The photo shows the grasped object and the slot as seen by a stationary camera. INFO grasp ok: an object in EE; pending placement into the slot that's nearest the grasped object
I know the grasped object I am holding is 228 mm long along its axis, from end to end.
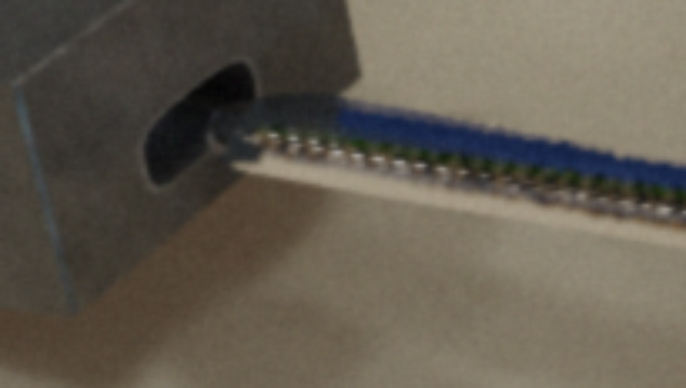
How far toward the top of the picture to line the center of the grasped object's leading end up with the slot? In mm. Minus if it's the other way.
-0.3
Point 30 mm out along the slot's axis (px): (449, 137)

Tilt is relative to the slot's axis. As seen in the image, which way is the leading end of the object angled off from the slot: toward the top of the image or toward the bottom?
top

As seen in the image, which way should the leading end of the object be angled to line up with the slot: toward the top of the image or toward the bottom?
bottom
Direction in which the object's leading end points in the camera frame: [-0.78, -0.16, 0.60]
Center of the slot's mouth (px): (200, 120)

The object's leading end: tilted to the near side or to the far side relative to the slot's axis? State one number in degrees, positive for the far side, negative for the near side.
-4

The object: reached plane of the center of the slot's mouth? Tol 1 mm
Yes
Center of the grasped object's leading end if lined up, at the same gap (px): (204, 120)
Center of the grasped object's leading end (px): (226, 119)
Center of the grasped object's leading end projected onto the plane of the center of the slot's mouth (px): (222, 119)

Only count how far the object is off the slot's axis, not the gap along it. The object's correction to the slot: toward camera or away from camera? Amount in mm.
Toward camera, 3.9 mm.
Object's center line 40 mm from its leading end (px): (574, 185)
